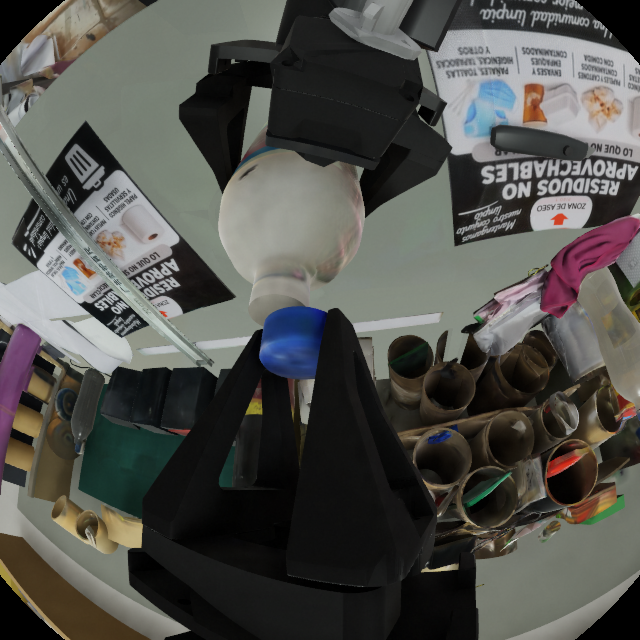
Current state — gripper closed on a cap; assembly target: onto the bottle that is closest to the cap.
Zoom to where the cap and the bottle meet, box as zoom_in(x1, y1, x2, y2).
zoom_in(210, 210, 420, 420)
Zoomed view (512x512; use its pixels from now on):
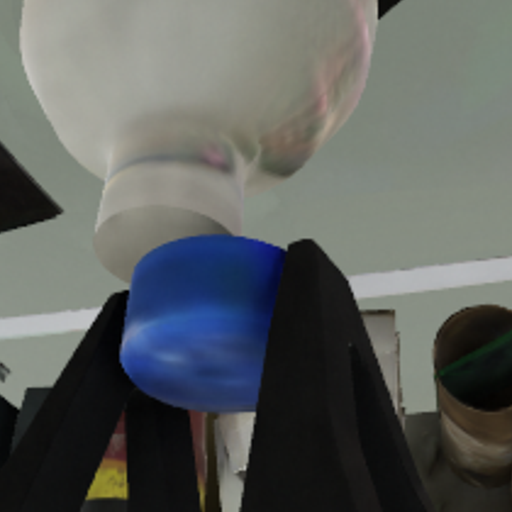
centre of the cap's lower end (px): [223, 289]
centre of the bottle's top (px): [166, 253]
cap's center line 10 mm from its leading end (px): [220, 348]
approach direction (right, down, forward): [0.01, -0.82, 0.57]
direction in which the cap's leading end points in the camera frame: [0.02, -0.83, 0.55]
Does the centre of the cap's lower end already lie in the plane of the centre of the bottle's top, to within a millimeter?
no
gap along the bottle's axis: 8.0 mm
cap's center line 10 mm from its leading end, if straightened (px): [220, 347]
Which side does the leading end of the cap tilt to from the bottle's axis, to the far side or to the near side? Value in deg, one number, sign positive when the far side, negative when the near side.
-1
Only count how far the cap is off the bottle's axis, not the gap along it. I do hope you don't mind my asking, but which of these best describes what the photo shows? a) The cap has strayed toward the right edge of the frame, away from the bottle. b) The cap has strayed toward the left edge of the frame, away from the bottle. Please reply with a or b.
a
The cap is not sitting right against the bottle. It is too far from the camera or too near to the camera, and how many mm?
Too near to the camera, by 3.0 mm.
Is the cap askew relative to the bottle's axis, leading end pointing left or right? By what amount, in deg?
0°
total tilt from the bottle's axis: 1°
